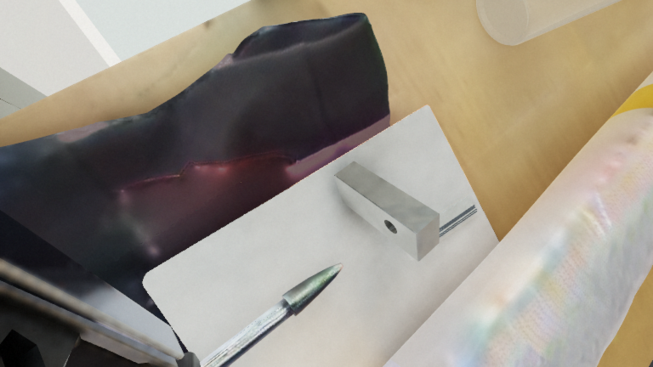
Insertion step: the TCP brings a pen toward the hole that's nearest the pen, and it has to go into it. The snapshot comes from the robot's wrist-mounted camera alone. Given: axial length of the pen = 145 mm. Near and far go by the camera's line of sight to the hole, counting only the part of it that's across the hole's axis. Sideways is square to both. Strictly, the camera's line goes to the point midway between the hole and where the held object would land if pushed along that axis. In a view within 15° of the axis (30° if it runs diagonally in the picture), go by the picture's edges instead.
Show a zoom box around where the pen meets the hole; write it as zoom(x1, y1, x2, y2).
zoom(230, 170, 410, 350)
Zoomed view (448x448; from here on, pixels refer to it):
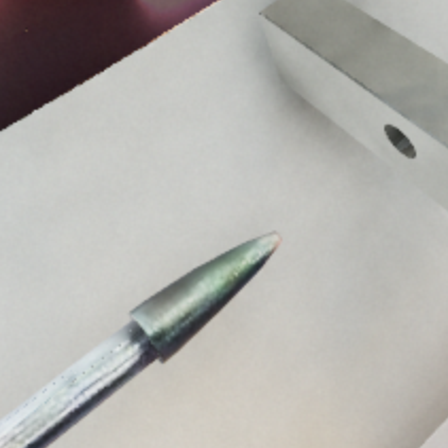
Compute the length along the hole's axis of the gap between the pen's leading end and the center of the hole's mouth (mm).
30
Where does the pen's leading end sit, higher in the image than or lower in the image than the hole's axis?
higher
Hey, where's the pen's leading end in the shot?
[278, 235]
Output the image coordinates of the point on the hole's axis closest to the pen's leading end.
[281, 239]
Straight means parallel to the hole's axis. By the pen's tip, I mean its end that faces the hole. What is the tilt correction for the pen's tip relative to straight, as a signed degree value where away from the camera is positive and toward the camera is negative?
-8.1°
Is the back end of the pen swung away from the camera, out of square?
No
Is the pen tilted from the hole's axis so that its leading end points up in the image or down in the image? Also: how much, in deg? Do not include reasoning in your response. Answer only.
1.1 deg down
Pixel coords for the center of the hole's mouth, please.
[399, 141]
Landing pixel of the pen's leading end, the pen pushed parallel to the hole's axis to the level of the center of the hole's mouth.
[395, 138]
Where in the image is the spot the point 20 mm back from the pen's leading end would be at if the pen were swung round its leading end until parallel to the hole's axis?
[190, 308]
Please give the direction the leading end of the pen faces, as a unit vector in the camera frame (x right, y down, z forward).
[0.77, -0.48, 0.42]
